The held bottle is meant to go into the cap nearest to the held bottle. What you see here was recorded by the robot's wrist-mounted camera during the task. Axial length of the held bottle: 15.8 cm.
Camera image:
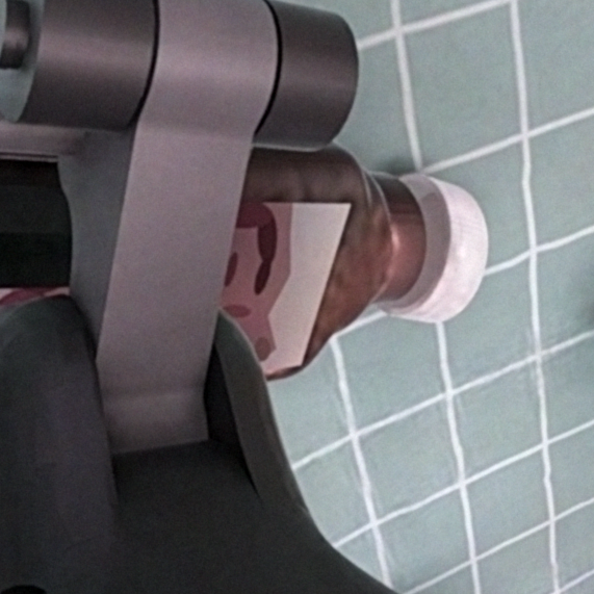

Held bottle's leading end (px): (379, 236)
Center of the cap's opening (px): (402, 243)
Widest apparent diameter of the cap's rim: 130 px
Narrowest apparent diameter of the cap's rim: 79 px
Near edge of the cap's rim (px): (444, 253)
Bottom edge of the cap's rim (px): (387, 307)
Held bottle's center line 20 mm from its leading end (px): (323, 238)
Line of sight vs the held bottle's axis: 47 deg
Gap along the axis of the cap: 8.3 mm
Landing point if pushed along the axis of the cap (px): (402, 243)
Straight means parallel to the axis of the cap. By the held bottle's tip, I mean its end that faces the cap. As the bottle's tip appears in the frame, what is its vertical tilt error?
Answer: Tip tilted up
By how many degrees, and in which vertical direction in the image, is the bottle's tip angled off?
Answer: 12° up
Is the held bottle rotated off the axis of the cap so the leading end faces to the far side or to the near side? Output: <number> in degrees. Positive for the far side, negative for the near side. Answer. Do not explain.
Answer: 10
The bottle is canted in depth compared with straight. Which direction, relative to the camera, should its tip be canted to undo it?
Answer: Toward the camera
